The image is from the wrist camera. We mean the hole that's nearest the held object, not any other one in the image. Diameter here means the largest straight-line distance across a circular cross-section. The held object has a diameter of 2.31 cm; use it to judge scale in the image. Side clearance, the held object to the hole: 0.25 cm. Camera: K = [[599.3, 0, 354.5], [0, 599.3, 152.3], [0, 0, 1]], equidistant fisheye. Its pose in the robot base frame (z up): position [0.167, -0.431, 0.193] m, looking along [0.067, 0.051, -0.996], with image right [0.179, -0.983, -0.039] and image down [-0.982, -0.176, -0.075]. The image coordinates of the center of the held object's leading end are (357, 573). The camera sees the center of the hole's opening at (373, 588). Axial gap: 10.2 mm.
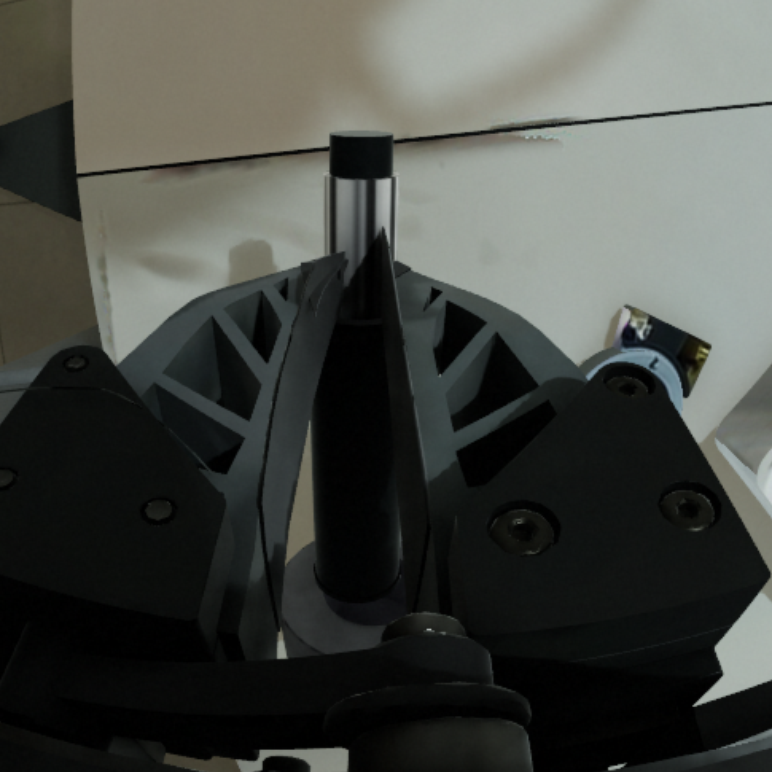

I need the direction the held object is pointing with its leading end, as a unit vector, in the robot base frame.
[-0.97, -0.16, -0.20]
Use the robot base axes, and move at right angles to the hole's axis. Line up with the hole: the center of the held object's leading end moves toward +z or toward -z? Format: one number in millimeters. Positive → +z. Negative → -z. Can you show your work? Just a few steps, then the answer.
Move to the right ≈ 4.4 mm, along [0.20, -0.98, -0.03]
Move further from the camera ≈ 2.6 mm, along [0.23, 0.08, -0.97]
z: 4.4 × -0.03 + 2.6 × -0.97 = -2.7 mm
So: -2.7
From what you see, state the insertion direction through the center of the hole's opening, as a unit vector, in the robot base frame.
[-0.95, -0.18, -0.25]
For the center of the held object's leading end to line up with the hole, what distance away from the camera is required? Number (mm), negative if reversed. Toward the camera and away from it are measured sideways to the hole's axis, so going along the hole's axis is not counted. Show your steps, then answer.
Leading end at (357, 573), hole at (373, 588)
Gap along the axis ≈ 10.2 mm
Pushed straight in, it lands at (357, 595)
Its miss has a component of 6.7 px nearer to the camera
Scale that way ≈ 2.58 px/mm
Offset = 6.7 / 2.58 = 2.6 mm
So: 2.6
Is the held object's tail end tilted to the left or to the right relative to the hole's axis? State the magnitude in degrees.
1° right
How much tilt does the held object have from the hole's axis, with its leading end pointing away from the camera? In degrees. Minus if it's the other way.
-2
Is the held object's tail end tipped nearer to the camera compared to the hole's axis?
No
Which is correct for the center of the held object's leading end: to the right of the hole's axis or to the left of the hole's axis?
Left
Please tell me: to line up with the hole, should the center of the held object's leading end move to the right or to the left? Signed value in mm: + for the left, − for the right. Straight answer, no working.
-4.4
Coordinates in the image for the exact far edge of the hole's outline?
(372, 553)
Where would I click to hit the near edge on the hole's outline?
(374, 626)
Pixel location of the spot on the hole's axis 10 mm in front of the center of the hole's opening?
(373, 567)
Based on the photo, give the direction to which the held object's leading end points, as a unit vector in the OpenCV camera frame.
[-0.01, 0.99, 0.13]
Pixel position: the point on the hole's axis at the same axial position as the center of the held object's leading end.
(373, 566)
